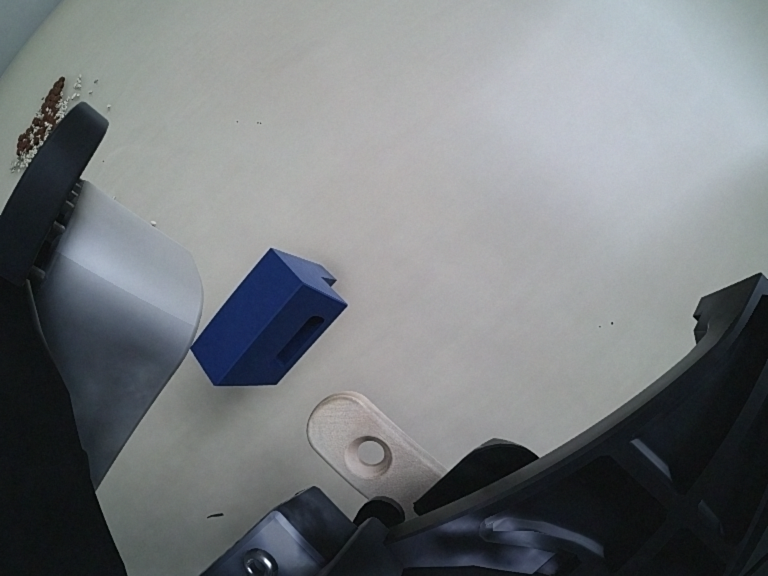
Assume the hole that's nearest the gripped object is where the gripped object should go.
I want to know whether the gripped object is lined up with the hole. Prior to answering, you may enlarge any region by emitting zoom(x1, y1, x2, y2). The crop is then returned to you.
zoom(190, 266, 500, 576)
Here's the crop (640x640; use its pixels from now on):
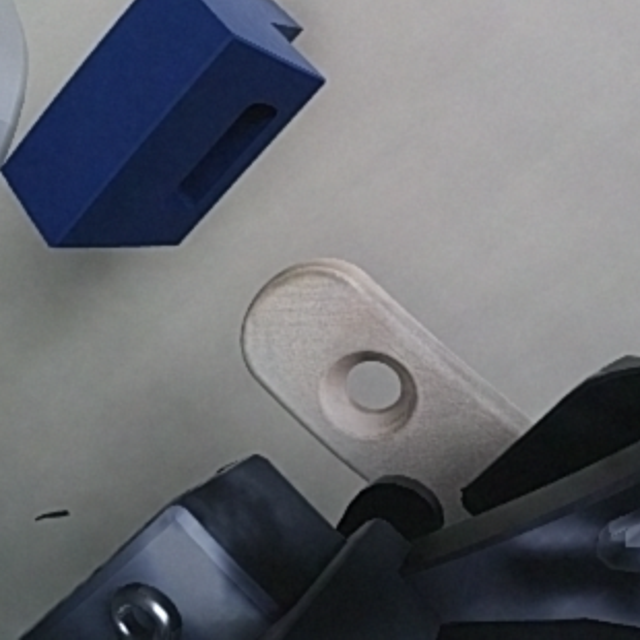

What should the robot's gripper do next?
Swing the gripped object's tail end 3° to the left and 9° toward the viewer, pivoting on its leading end. Move the gripped object 8 mm to the right and 1 mm toward the viewer. Then push it straight in.
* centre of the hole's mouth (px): (219, 159)
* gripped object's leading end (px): (266, 283)
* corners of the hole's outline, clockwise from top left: (253, 100), (281, 109), (189, 212), (156, 210)
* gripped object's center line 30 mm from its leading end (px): (404, 413)
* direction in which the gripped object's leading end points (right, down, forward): [-0.72, -0.67, 0.17]
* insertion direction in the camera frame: [-0.69, -0.64, 0.34]
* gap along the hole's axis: 21 mm
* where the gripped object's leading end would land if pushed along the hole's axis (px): (186, 189)
